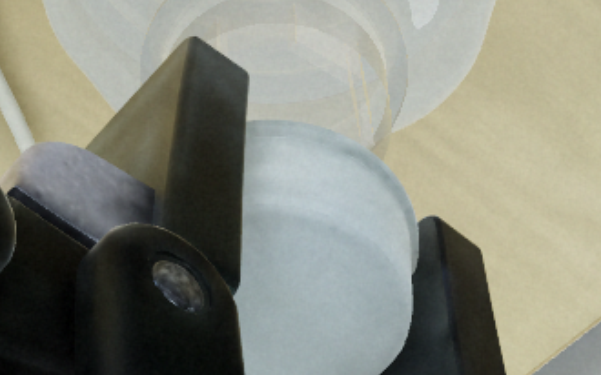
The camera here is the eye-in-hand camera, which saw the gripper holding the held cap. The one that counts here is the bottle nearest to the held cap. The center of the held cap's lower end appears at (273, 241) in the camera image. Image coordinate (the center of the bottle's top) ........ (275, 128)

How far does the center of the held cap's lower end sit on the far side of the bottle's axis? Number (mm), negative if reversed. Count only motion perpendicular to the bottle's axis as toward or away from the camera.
3.1
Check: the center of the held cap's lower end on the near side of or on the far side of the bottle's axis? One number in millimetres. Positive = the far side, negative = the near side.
3.1
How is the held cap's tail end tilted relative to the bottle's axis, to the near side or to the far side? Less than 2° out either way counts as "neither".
neither
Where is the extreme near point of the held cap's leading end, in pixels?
(271, 117)
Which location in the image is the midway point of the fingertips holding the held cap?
(277, 203)
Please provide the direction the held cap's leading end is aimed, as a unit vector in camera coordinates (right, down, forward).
[0.01, -0.58, 0.82]
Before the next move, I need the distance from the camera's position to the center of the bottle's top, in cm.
15.7 cm
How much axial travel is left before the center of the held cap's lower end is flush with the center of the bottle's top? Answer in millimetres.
16.3 mm
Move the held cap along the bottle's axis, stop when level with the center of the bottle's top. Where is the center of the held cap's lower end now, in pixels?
(272, 153)
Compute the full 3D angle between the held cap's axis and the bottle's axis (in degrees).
2
